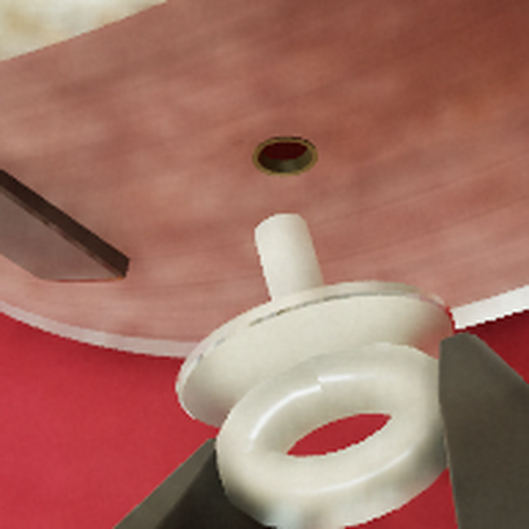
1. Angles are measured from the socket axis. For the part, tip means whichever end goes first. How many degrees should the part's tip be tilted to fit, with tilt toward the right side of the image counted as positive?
11°

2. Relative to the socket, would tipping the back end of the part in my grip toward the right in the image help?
No

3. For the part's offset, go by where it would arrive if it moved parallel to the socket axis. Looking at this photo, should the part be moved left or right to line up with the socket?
It should be moved right.

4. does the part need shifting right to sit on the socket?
yes

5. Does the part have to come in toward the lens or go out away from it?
out

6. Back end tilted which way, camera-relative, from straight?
Toward the camera.

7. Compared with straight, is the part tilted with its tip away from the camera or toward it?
It's tilted with its tip away from the camera.
